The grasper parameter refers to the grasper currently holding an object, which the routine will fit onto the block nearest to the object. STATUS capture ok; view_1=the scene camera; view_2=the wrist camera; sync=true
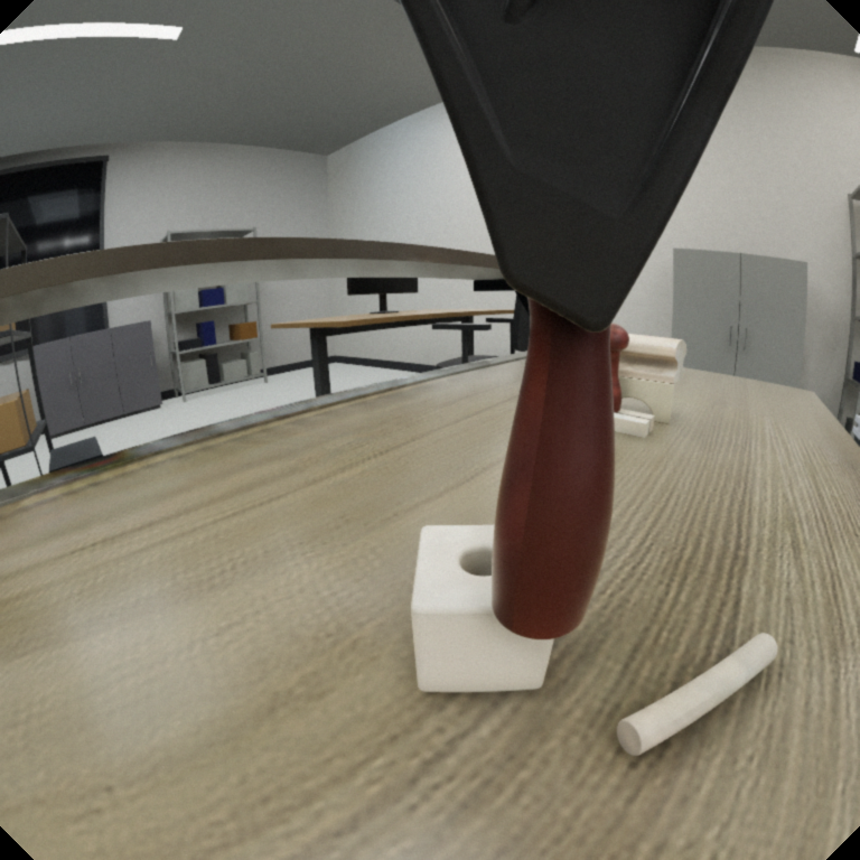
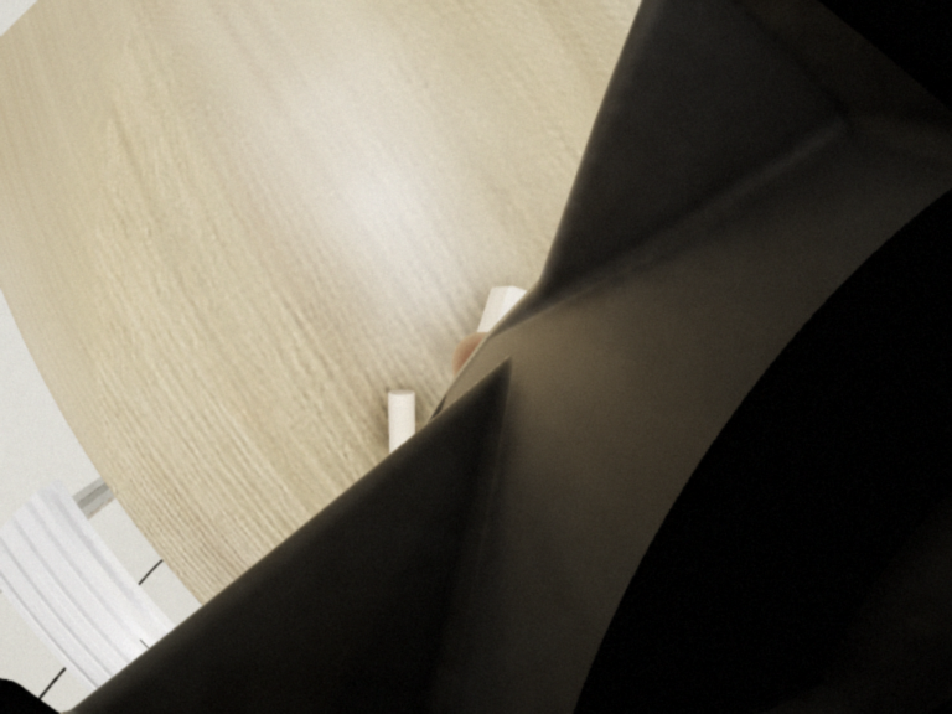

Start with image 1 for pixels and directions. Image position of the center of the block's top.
(484, 559)
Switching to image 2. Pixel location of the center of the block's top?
(542, 348)
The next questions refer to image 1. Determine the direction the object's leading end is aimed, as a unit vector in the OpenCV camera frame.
[0.01, 0.95, 0.32]
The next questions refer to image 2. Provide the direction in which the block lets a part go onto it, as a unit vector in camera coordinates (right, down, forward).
[-0.15, -0.12, 0.98]
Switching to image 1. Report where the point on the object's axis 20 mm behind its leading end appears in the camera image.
(554, 514)
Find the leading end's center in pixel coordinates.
(538, 607)
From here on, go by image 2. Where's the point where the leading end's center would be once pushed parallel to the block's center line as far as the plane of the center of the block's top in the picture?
(481, 361)
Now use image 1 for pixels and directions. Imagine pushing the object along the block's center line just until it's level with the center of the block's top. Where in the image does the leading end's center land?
(538, 608)
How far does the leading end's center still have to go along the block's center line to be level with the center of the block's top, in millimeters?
0 mm
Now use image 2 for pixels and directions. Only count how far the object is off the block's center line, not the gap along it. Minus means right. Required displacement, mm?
-18 mm
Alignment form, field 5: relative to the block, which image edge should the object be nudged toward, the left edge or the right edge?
Right edge
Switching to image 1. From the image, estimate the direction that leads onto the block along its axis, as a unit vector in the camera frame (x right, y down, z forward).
[0.03, 0.95, 0.32]
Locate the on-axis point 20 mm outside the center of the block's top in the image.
(487, 474)
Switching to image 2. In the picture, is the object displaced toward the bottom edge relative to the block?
Yes
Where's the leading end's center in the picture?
(481, 361)
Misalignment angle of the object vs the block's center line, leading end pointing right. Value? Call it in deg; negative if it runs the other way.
1
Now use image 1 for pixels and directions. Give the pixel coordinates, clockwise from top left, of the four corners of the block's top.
(421, 523), (538, 521), (566, 603), (409, 607)
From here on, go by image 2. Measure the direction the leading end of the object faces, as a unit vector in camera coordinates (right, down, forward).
[-0.14, -0.14, 0.98]
